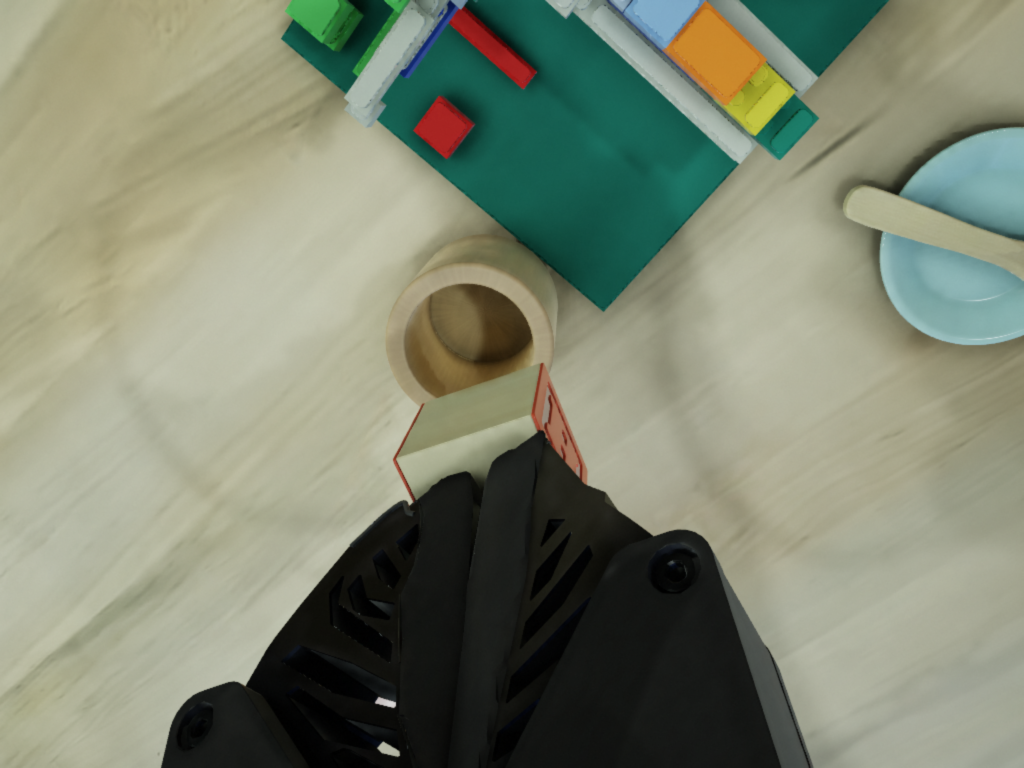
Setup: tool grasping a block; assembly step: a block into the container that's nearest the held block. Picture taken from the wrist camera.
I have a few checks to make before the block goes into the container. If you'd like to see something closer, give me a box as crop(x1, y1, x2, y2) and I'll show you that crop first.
crop(250, 90, 720, 560)
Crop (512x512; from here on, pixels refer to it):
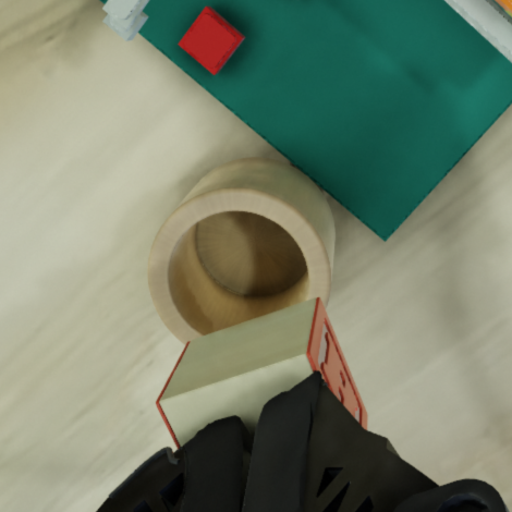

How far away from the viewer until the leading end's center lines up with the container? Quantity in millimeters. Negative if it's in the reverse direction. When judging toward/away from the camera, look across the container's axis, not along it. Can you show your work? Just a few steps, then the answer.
Leading end at (278, 377), container at (238, 280)
Gap along the axis ≈ 86.8 mm
Pushed straight in, it lands at (301, 262)
Its miss has a component of 36.5 px toward the viewer
Scale that way ≈ 3.06 px/mm
Offset = 36.5 / 3.06 = 11.9 mm
Answer: 11.9

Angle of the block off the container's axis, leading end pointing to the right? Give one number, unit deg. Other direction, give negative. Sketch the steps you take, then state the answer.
Leading end at (278, 377)
10 mm back along its center line: (273, 399)
If it were straight, that would be at (274, 398)
The difference has a component of 0.8 px to the left
At about 4.93 px/mm, that's 0.8 / 4.93 = 0.2 mm
Its back end leans asin(0.2 / 10) = 1° that way, so its leading end points to the right
Answer: 1

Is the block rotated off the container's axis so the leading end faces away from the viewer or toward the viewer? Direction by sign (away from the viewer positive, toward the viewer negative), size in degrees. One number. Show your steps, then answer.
Leading end at (278, 377)
10 mm back along its center line: (273, 399)
If it were straight, that would be at (274, 398)
The difference has a component of 1.3 px away from the viewer
At about 4.46 px/mm, that's 1.3 / 4.46 = 0.3 mm
Its back end leans asin(0.3 / 10) = 2° that way, so its leading end points toward the viewer
Answer: -2

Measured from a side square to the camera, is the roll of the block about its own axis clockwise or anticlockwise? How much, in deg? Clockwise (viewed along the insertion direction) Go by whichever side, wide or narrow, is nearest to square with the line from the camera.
Anticlockwise, 35 degrees

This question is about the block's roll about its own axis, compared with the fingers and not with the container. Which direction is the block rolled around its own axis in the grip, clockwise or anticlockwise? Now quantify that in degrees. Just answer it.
Clockwise, 4 degrees

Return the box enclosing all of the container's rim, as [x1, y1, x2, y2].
[168, 211, 308, 345]

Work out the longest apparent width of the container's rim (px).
142 px

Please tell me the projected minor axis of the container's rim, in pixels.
133 px

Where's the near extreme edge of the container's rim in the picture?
(258, 214)

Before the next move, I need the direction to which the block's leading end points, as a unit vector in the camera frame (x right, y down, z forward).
[0.10, -0.37, 0.92]

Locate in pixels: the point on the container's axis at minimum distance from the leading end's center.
(187, 401)
